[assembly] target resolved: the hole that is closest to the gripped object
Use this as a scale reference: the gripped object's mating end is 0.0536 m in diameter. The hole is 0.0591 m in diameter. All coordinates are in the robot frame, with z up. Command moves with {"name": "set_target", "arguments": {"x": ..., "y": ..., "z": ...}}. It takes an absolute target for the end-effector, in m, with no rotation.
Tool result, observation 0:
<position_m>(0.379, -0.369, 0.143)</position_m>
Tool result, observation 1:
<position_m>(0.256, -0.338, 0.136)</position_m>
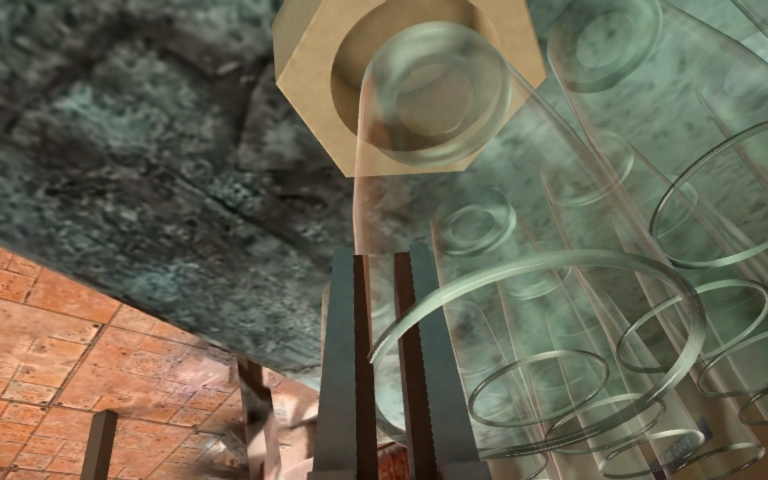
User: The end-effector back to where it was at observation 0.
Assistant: {"name": "set_target", "arguments": {"x": 0.379, "y": -0.369, "z": 0.143}}
